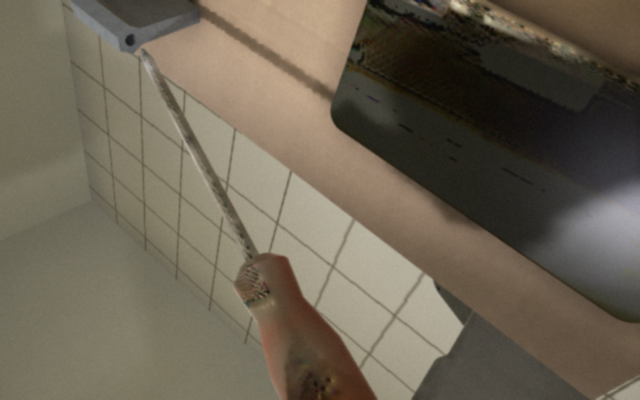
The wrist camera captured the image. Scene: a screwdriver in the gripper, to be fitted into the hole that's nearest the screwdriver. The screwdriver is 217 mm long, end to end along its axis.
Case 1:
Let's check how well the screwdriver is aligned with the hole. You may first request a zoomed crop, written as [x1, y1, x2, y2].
[100, 20, 200, 120]
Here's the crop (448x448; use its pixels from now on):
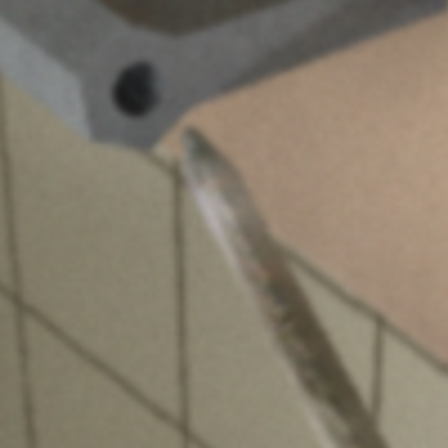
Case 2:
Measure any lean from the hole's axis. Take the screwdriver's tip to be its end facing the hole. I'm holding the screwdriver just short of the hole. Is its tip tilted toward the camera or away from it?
Away from the camera.
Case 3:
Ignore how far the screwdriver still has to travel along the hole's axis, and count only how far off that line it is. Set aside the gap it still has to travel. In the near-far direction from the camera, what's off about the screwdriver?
It's too far from the camera.
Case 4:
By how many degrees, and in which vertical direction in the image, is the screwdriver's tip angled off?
16° up
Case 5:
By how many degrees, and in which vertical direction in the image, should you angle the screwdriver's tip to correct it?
16° down
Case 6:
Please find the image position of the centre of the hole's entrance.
(138, 90)
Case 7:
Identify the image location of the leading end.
(189, 134)
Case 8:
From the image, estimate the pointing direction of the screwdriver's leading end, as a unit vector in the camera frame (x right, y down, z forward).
[-0.50, -0.76, 0.42]
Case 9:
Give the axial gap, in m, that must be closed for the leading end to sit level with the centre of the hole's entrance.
0.0030 m
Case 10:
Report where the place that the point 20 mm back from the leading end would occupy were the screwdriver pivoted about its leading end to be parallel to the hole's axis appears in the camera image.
(309, 226)
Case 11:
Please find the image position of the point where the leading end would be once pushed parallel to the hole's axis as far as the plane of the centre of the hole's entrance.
(172, 121)
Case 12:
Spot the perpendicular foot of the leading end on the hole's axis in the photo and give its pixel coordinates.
(156, 103)
